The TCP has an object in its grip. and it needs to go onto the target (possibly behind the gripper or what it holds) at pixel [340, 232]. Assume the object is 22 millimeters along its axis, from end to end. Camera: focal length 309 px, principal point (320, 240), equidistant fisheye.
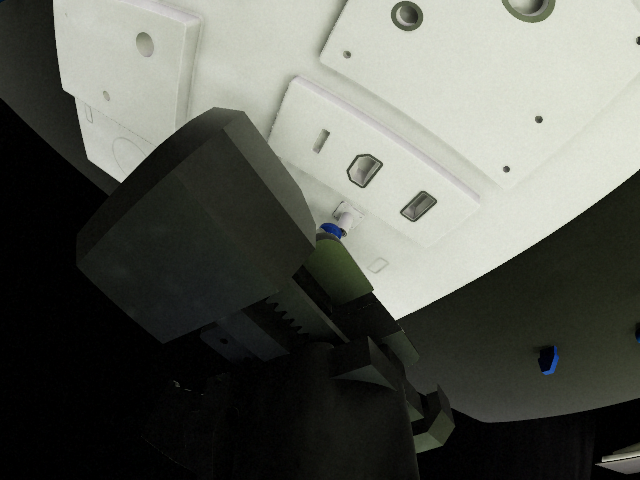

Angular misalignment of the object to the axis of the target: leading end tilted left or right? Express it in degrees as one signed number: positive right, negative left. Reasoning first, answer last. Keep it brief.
Leading end at (330, 231)
10 mm back along its center line: (325, 242)
If it were straight, that would be at (325, 243)
The difference has a component of 0.4 px right
At about 1.73 px/mm, that's 0.4 / 1.73 = 0.2 mm
Its tail end leans asin(0.2 / 10) = 1° that way, so its leading end points left
Answer: -1

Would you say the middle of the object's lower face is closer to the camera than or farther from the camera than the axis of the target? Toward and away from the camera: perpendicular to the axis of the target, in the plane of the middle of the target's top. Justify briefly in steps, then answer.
Leading end at (330, 231), target at (340, 232)
Gap along the axis ≈ 5.7 mm
Pushed straight on, it lands at (334, 224)
Its miss has a component of 4.7 px closer to the camera
Scale that way ≈ 1.04 px/mm
Offset = 4.7 / 1.04 = 4.5 mm
Answer: Closer

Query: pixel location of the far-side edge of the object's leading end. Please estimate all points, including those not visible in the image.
(327, 238)

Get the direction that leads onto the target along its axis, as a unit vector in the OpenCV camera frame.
[0.36, -0.71, 0.60]

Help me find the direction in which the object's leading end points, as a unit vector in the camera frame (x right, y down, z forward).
[0.32, -0.68, 0.66]

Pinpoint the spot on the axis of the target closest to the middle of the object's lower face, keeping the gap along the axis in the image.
(337, 239)
